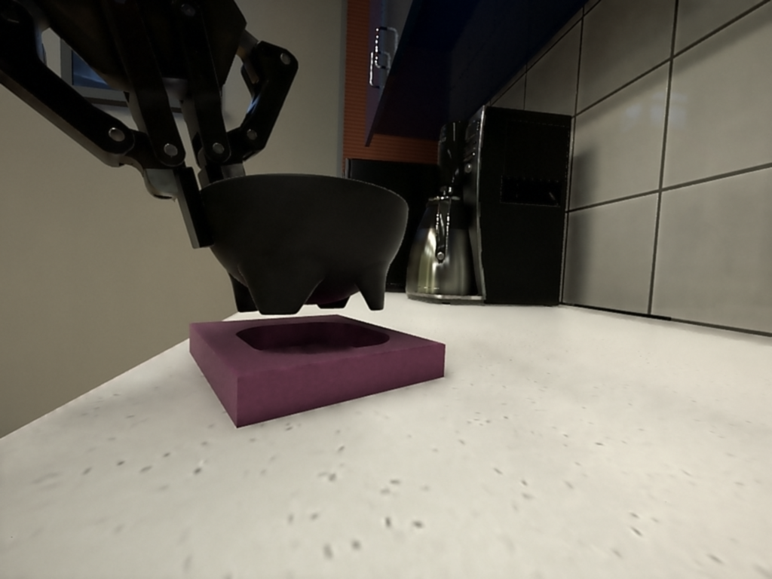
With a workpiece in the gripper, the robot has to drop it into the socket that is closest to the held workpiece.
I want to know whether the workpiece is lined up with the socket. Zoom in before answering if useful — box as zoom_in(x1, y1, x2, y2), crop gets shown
zoom_in(130, 160, 400, 430)
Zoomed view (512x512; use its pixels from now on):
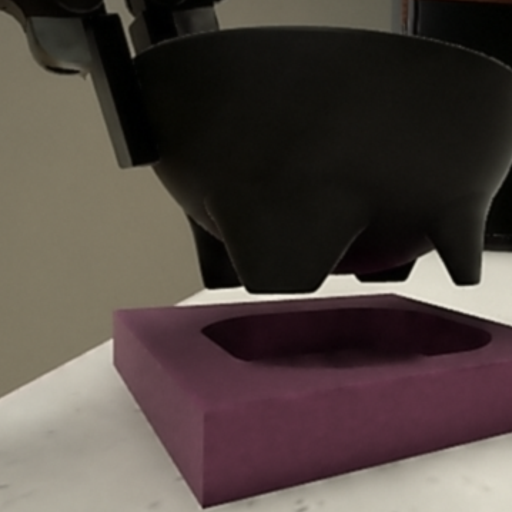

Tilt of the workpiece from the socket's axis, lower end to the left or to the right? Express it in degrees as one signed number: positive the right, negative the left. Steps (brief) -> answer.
Lower end at (342, 287)
50 mm back along its center line: (340, 133)
If it were straight, that would be at (346, 131)
The difference has a component of 6.0 px to the left
At about 3.19 px/mm, that's 6.0 / 3.19 = 1.9 mm
Its rear end leans asin(1.9 / 50) = 2° that way, so its lower end points to the right
Answer: 2

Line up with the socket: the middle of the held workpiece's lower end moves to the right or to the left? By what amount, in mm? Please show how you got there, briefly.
Lower end at (342, 287), socket at (349, 331)
Gap along the axis ≈ 14.7 mm
Pushed straight in, it lands at (341, 332)
Its miss has a component of 8.5 px to the left
Scale that way ≈ 3.13 px/mm
Offset = 8.5 / 3.13 = 2.7 mm
Answer: Right, 2.7 mm

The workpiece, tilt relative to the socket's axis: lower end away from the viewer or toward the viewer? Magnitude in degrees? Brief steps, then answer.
If it were straight, the workpiece would be seen about 82° from end-on
It's seen about 88° from end-on
Its rear end leans 88 - 82 = 6° away from the viewer, so its lower end points toward the viewer
Answer: Toward, 6°

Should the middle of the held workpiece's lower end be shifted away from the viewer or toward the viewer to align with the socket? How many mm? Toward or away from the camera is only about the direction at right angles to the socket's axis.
Hard to tell from this view: probably between 3.0 mm toward and 7.0 mm away. I'd look again from closer, or from another side.

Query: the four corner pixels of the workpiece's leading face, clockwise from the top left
(195, 289), (391, 281), (501, 285), (260, 296)

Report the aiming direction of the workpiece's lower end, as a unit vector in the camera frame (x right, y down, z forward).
[0.02, 1.00, -0.02]
